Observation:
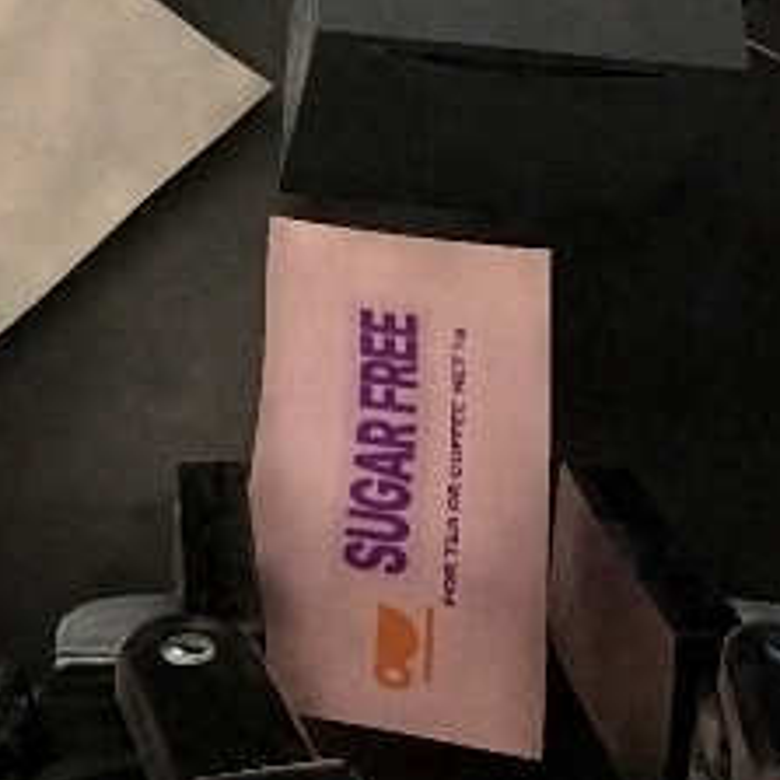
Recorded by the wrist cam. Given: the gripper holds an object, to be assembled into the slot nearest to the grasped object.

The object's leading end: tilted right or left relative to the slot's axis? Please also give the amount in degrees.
2° right

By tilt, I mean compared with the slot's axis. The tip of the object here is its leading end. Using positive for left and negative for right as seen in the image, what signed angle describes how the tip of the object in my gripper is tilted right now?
-2°

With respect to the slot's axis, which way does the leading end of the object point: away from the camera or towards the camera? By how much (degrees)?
1° towards

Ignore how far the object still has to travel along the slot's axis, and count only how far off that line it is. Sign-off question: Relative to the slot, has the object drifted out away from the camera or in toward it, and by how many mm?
Out away from the camera, 1.3 mm

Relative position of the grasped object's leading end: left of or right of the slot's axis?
left

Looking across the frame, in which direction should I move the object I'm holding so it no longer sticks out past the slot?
To the right.
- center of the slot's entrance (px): (520, 68)
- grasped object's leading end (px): (408, 234)
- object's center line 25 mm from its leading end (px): (400, 419)
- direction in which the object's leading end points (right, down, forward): [0.13, -0.88, 0.45]
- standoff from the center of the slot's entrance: 24.0 mm
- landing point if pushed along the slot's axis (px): (410, 77)
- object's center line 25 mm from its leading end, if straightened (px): (406, 418)
